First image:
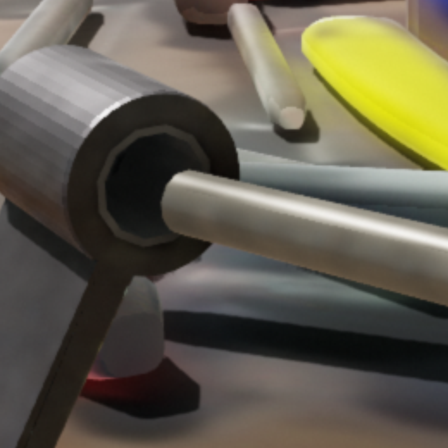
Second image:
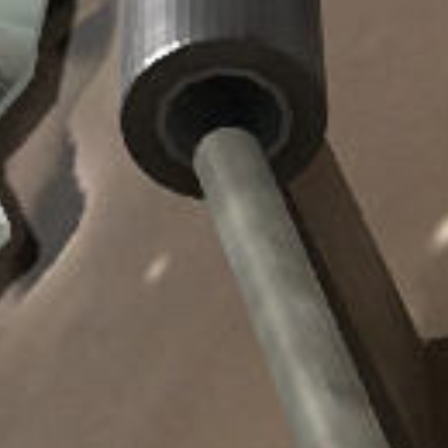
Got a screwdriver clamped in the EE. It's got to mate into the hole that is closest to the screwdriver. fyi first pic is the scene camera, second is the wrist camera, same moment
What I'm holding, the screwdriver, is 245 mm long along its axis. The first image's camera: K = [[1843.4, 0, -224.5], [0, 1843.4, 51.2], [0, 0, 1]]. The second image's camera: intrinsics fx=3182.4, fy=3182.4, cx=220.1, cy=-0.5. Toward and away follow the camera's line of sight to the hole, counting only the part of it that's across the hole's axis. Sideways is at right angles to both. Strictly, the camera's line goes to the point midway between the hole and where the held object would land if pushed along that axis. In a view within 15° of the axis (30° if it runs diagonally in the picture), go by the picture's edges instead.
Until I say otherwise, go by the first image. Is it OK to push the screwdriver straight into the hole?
No. Tilt the screwdriver's rear end 12° toward the bottom of the picture and 12° toward the viewer, pivoting on its leading end. Then slide it straight in.
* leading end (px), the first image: [185, 202]
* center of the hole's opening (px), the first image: [154, 186]
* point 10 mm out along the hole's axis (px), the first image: [213, 220]
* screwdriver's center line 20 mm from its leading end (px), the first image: [385, 251]
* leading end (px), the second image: [228, 158]
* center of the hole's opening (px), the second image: [223, 121]
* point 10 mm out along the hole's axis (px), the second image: [226, 206]
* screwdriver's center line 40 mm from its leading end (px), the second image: [331, 416]
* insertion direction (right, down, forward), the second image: [-0.02, -0.58, 0.81]
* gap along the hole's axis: 5 mm
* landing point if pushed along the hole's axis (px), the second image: [226, 119]
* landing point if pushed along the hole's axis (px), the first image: [157, 186]
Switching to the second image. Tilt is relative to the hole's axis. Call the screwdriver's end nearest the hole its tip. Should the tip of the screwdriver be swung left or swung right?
It should be swung right.
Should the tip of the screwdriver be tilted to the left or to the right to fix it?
The tip should be tilted to the right.
